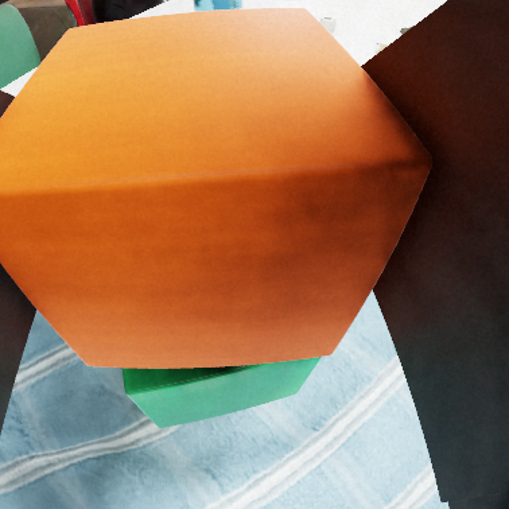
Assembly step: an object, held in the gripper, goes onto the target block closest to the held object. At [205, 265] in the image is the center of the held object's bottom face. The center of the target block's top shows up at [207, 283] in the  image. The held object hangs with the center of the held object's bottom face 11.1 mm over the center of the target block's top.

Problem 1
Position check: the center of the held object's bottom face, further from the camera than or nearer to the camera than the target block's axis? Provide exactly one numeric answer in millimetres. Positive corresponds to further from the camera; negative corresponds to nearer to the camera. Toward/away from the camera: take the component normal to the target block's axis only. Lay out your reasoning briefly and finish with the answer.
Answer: Bottom at [205, 265], target block at [207, 283]
Gap along the axis ≈ 11.1 mm
Pushed straight on, it lands at [208, 290]
Its miss has a component of 6.7 px nearer to the camera
Scale that way ≈ 3.28 px/mm
Offset = 6.7 / 3.28 = 2.0 mm
So: -2.0

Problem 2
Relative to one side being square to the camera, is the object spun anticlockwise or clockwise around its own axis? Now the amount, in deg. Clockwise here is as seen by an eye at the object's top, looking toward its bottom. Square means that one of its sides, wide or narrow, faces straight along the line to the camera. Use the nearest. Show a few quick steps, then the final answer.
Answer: Across its bottom, its midline runs from [101, 269] to [311, 257]
Square to the camera, that would run from [100, 273] to [310, 253]
So it's rolled about 3° clockwise
So: Clockwise, 3 deg

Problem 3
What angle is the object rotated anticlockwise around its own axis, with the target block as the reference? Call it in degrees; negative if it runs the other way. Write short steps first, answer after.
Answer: Across its bottom, its midline runs from [101, 269] to [311, 257]
Matched to the target block, that would run from [100, 287] to [304, 240]
So it's rolled about 12° clockwise
So: -12

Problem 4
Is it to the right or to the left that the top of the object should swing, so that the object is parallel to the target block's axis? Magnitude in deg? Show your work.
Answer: Bottom at [205, 265]
50 mm back along its center line: [184, 59]
If it were straight, that would be at [183, 59]
The difference has a component of 0.5 px to the right
At about 7.07 px/mm, that's 0.5 / 7.07 = 0.1 mm
Its top leans asin(0.1 / 50) = 0° that way
So: 0 deg

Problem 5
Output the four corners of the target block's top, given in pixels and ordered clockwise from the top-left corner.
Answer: [106, 232], [265, 197], [334, 340], [123, 395]

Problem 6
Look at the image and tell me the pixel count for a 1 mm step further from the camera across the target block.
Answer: 3.2
